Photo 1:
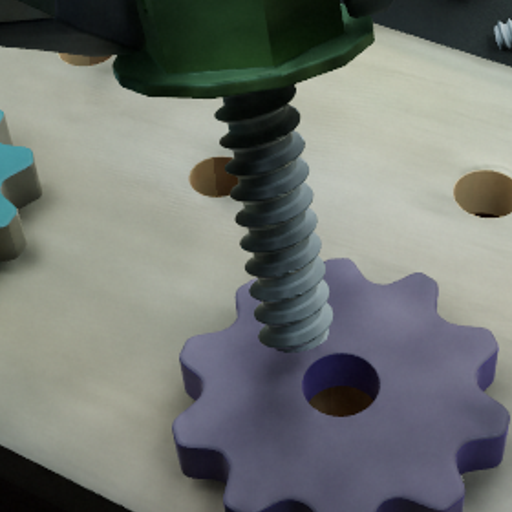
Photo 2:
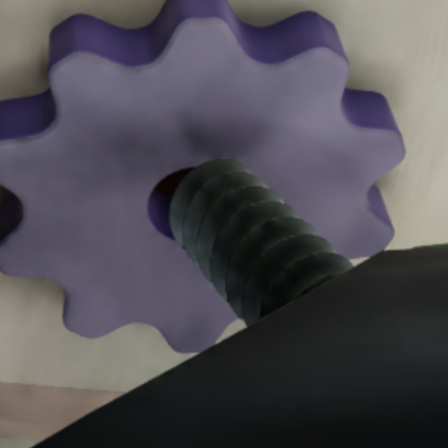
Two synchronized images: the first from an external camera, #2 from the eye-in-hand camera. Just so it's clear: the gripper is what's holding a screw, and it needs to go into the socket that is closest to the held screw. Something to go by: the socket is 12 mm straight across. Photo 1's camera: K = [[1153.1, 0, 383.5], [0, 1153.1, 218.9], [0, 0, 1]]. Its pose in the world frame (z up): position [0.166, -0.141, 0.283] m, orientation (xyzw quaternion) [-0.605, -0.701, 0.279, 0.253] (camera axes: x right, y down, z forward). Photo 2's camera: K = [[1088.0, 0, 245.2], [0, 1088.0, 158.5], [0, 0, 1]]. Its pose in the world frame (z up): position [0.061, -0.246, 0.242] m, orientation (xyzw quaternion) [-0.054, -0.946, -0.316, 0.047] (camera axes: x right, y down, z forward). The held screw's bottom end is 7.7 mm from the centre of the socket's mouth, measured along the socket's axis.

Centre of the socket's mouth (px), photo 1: (340, 383)
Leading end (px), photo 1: (294, 338)
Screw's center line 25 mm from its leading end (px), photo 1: (267, 190)
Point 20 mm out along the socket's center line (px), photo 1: (339, 300)
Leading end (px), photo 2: (210, 197)
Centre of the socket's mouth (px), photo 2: (196, 206)
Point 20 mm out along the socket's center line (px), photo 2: (211, 320)
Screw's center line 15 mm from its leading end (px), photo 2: (266, 255)
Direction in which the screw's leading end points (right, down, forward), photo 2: [-0.41, -0.37, 0.84]
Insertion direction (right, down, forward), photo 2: [-0.12, -0.59, 0.80]
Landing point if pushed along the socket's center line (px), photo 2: (204, 157)
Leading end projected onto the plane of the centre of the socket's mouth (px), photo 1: (296, 368)

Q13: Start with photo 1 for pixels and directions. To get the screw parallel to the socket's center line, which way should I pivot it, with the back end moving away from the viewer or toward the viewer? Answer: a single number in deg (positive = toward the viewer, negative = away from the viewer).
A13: 20

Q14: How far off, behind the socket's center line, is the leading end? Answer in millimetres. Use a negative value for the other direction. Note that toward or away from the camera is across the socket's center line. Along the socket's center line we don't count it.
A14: 3

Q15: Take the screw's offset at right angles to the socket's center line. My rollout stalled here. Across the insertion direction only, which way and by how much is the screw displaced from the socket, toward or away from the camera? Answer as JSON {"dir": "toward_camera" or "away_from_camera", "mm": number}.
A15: {"dir": "away_from_camera", "mm": 3}

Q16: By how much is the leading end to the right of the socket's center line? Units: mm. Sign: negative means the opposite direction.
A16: -7

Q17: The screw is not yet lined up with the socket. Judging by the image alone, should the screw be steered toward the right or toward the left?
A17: Toward the right

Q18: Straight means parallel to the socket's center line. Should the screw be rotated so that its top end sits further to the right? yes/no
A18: yes

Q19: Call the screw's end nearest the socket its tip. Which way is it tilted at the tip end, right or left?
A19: right
